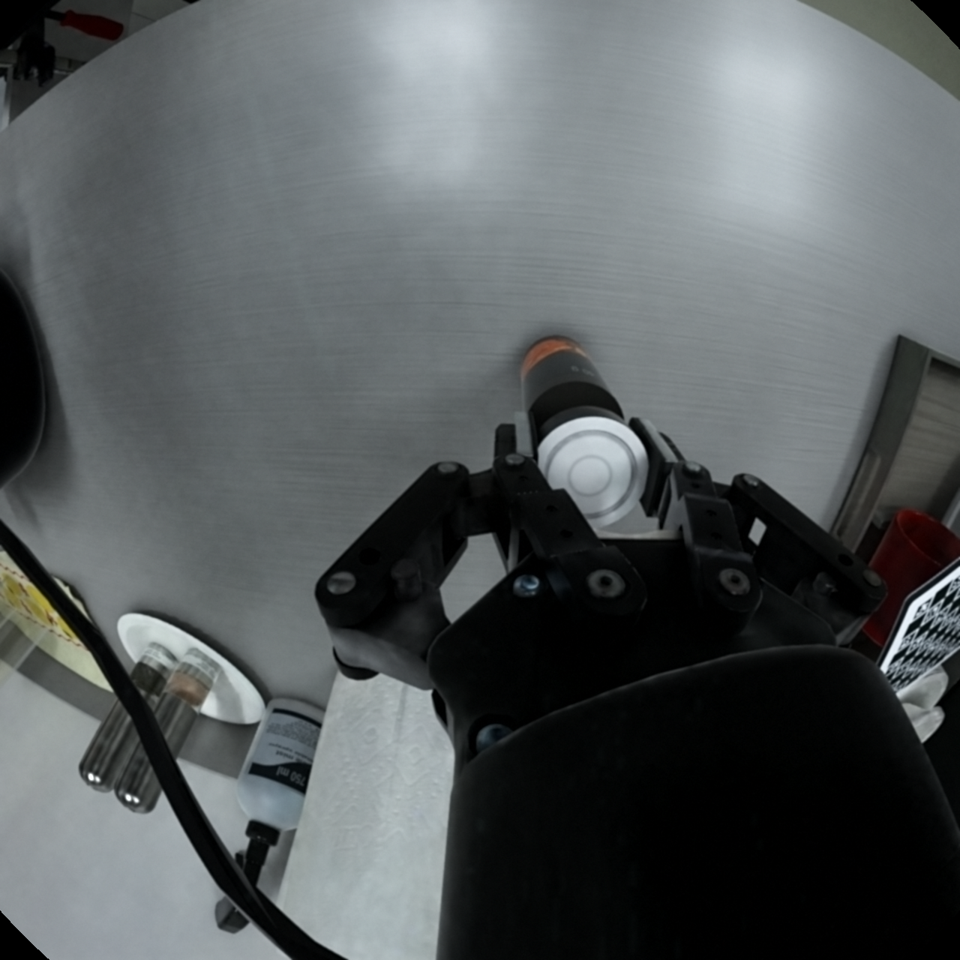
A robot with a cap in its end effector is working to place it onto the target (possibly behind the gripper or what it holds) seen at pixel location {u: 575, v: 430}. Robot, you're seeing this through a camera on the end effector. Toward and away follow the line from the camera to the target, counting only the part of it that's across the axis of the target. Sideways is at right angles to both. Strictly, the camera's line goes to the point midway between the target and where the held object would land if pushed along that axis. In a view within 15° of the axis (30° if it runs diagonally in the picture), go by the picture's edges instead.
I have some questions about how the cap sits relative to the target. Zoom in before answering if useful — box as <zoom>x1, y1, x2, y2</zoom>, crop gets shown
<zoom>490, 320, 690, 520</zoom>
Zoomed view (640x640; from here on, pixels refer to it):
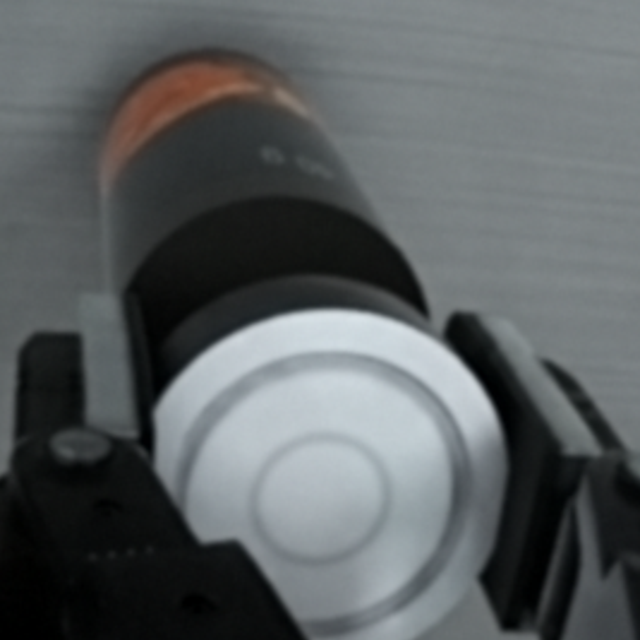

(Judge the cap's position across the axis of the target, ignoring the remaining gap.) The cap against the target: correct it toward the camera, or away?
toward the camera

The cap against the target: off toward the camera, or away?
away

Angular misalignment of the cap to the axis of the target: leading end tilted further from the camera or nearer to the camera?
Further

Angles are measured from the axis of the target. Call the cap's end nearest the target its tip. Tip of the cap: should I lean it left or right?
Right.

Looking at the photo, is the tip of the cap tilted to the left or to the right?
To the left.
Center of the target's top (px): (273, 352)
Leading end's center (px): (301, 453)
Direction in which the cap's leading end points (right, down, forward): [0.05, -0.42, 0.90]
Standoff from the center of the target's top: 21.3 mm
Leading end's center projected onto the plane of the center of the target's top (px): (278, 370)
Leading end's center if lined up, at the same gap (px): (296, 433)
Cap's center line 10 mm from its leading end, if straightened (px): (314, 498)
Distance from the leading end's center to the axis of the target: 2.6 mm
